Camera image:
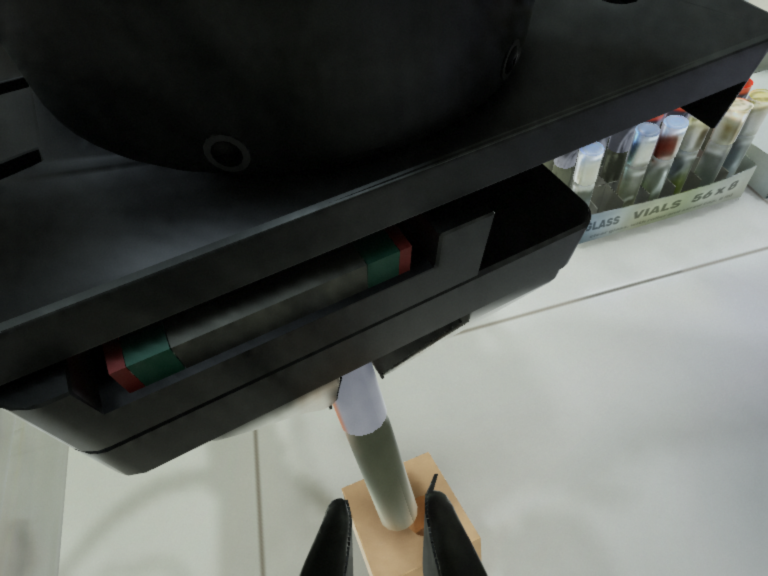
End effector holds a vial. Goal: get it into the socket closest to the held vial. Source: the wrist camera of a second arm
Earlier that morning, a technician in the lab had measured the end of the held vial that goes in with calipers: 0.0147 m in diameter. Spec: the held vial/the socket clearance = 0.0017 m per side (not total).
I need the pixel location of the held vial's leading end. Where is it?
(398, 513)
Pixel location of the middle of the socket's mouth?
(427, 514)
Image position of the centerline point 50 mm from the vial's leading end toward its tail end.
(366, 424)
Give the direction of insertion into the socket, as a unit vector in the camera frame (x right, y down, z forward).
[0.13, 0.85, 0.51]
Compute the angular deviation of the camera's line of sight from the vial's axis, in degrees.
33°
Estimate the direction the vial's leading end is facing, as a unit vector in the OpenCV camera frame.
[0.22, 0.81, 0.54]
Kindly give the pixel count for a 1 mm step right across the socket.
2.5
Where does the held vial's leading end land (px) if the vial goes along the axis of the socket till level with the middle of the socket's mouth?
(402, 534)
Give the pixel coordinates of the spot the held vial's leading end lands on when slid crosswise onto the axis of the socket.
(424, 493)
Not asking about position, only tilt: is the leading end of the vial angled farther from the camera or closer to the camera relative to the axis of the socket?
farther
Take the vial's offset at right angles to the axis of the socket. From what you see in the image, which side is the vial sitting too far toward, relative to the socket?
The left
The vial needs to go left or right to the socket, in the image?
Right
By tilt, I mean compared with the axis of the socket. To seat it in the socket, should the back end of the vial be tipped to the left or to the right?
right
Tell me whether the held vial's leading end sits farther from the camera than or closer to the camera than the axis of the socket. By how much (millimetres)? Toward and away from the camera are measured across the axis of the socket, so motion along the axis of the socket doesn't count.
closer, 6 mm
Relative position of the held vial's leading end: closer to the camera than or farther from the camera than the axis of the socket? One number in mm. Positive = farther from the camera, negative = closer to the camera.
-6
